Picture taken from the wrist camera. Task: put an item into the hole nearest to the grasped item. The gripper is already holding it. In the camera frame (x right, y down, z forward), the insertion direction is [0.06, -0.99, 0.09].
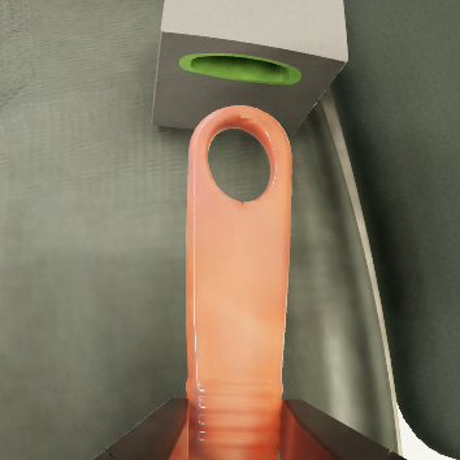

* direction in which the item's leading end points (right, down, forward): [0.00, -1.00, 0.01]
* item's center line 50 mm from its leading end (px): [243, 318]
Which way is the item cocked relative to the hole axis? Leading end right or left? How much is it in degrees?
left, 3°
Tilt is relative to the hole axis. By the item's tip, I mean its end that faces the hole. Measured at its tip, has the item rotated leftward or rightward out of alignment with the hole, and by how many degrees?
Leftward, 3°
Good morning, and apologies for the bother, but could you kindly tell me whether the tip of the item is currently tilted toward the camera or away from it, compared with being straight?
Toward
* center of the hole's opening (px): [241, 68]
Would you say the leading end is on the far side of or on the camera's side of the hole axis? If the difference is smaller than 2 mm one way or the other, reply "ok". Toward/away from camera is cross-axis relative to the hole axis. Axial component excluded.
camera's side
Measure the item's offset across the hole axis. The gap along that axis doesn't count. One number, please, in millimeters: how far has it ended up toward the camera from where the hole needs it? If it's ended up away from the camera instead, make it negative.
+3.8 mm
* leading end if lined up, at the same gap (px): [239, 115]
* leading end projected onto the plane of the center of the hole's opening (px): [242, 60]
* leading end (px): [240, 108]
